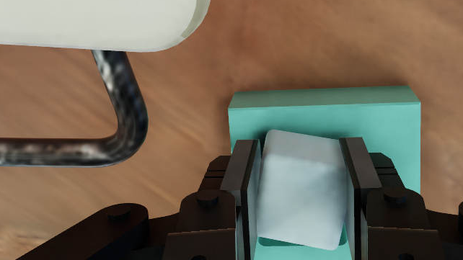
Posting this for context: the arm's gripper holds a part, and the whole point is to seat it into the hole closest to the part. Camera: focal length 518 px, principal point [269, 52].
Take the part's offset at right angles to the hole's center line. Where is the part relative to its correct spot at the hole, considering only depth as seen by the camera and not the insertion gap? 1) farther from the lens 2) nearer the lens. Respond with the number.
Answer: 2
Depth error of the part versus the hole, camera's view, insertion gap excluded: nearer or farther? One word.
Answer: nearer
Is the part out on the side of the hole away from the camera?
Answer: No
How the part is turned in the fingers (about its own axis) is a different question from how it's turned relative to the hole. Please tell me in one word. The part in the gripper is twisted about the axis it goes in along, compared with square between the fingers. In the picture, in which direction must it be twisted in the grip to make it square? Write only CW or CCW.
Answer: CCW
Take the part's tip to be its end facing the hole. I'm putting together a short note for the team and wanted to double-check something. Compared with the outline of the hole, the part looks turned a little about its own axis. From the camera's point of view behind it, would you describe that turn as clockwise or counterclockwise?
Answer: Clockwise
